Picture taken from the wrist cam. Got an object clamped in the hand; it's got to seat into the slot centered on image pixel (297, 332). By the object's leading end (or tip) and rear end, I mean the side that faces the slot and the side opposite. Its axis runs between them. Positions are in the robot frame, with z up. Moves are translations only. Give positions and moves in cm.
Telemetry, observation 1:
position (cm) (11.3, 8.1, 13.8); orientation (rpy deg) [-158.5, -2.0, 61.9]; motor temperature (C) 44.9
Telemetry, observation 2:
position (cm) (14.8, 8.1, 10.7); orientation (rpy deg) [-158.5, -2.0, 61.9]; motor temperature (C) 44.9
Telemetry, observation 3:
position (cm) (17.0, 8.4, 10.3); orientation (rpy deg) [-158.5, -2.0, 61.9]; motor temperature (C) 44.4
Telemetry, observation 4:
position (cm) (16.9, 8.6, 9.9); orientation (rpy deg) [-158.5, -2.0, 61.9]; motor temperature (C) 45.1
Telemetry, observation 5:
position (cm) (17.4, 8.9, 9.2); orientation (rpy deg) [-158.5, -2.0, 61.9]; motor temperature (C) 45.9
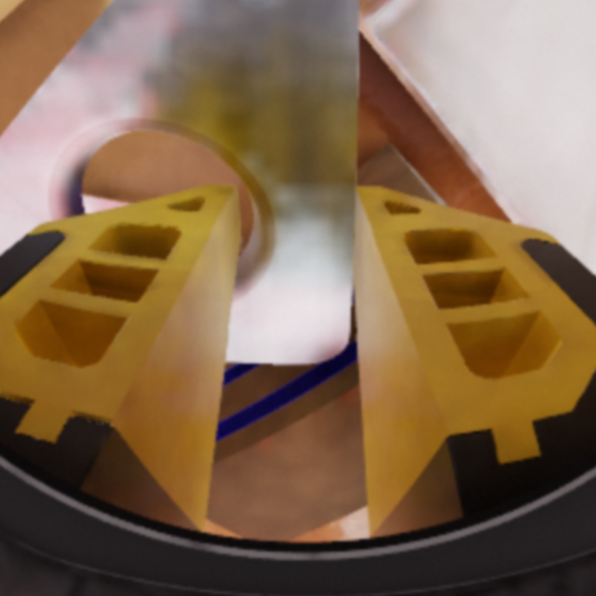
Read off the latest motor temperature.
45.9 C
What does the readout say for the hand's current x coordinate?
17.4
